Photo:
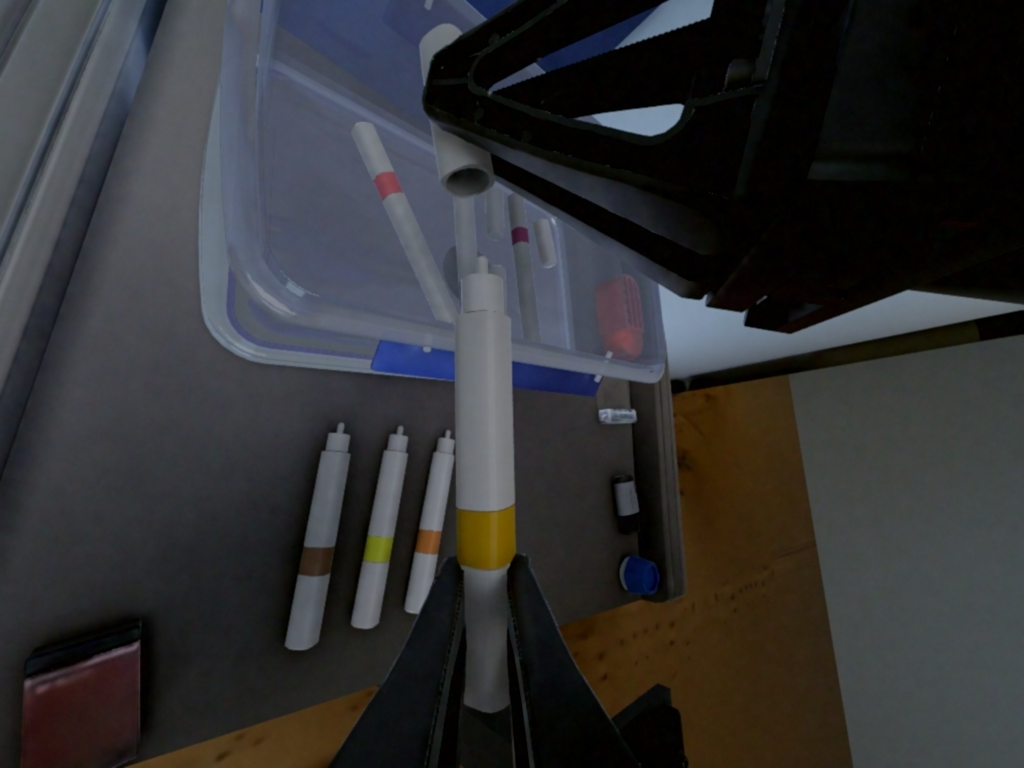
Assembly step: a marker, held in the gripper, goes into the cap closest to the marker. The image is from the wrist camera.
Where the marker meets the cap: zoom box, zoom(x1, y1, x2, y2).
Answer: zoom(330, 60, 640, 370)
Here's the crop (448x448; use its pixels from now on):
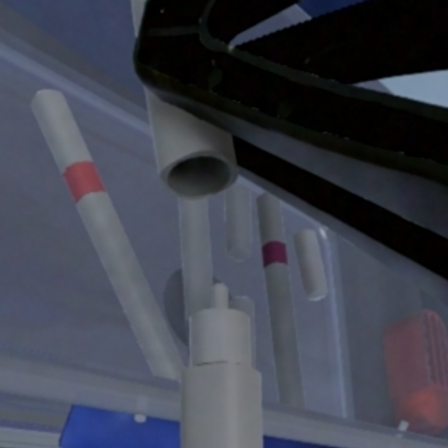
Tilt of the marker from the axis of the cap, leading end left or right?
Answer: right
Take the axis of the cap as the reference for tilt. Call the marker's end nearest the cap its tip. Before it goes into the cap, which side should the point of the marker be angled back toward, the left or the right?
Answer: It should be angled back toward the left.
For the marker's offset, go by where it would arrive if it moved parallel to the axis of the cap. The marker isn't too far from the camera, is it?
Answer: Yes, it is.
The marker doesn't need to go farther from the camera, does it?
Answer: No, it doesn't.
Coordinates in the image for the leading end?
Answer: [219, 283]
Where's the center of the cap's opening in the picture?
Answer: [199, 176]
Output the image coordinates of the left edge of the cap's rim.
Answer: [167, 182]
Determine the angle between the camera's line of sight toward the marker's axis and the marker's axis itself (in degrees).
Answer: 67°
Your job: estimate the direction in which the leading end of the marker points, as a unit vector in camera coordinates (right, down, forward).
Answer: [-0.02, -1.00, 0.08]
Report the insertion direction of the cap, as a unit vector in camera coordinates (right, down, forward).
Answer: [-0.17, -0.98, 0.08]
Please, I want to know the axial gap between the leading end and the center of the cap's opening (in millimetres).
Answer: 19.0 mm
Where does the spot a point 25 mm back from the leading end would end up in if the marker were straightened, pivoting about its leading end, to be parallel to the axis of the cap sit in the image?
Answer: [243, 426]
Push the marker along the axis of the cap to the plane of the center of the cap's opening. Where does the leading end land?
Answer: [201, 179]
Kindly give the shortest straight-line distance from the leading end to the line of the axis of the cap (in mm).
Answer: 0.8 mm
